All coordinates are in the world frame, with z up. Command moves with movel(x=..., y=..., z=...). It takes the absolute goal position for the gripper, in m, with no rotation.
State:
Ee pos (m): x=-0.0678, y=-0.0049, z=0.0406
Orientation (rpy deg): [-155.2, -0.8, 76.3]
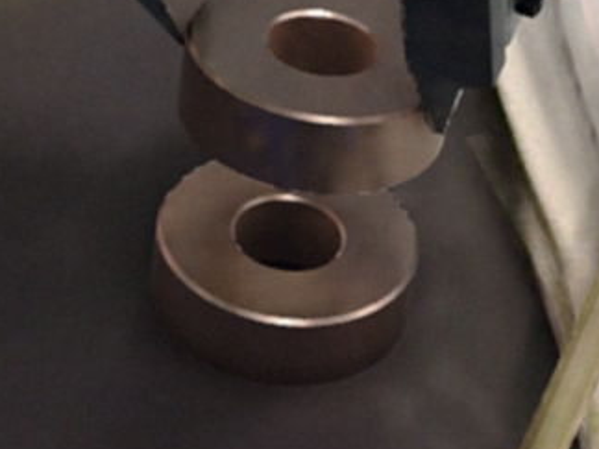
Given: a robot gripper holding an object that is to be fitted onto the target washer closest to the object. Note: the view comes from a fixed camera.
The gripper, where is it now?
x=-0.0678, y=-0.0049, z=0.0406
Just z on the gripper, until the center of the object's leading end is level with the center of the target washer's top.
movel(x=-0.0678, y=-0.0049, z=0.0208)
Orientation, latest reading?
[-155.2, -0.8, 76.3]
